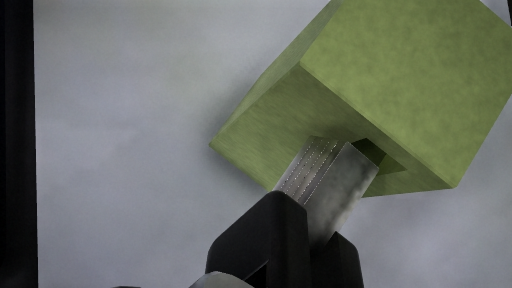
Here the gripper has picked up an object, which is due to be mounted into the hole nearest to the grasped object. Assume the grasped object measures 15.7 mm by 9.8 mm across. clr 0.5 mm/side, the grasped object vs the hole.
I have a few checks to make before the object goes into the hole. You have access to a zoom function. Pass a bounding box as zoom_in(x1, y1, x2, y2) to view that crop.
zoom_in(260, 20, 480, 240)
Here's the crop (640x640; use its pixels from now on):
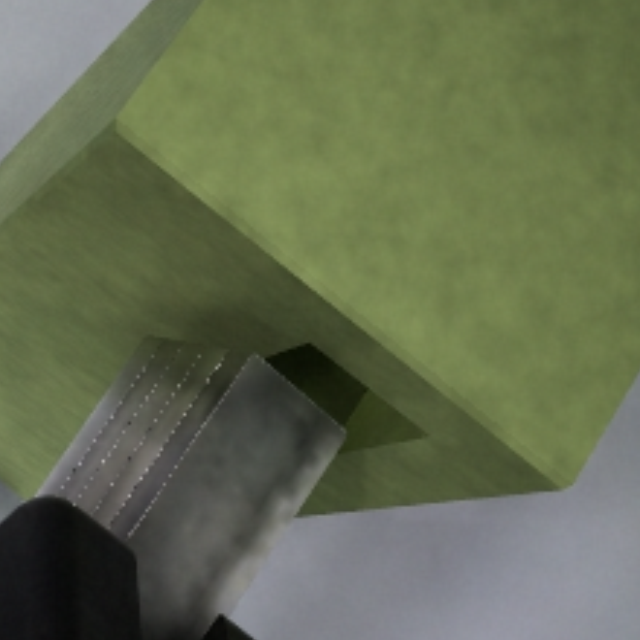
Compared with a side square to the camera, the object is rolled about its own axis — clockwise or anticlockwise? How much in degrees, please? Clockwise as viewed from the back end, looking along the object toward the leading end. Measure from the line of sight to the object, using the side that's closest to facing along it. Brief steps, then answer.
Across its leading end, its midline runs from x=199, y=338 to x=288, y=416
Square to the camera, that would run from x=189, y=341 to x=301, y=415
So it's rolled about 30° clockwise
Final answer: clockwise, 30 degrees
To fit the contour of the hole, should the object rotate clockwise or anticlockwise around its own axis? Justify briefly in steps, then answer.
Across its leading end, its midline runs from x=199, y=338 to x=288, y=416
Matched to the hole, that would run from x=192, y=338 to x=297, y=417
So it's rolled about 15° clockwise
Final answer: anticlockwise
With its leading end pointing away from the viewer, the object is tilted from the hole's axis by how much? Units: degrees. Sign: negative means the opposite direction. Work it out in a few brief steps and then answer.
Leading end at x=245, y=378
10 mm back along its center line: x=170, y=490
If it were straight, that would be at x=171, y=487
The difference has a component of 3.2 px away from the viewer
At about 3.56 px/mm, that's 3.2 / 3.56 = 0.9 mm
Its back end leans asin(0.9 / 10) = 5° that way, so its leading end points toward the viewer
Final answer: -5
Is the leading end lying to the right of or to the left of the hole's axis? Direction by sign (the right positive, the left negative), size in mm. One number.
-5.4
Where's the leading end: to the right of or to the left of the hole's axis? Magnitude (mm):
left, 5.4 mm
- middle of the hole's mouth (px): x=318, y=403
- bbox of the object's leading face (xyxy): [147, 331, 352, 429]
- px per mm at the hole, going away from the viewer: 4.8
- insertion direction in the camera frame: [0.57, -0.78, 0.26]
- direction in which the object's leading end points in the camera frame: [0.57, -0.80, 0.17]
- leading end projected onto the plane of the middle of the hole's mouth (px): x=256, y=361
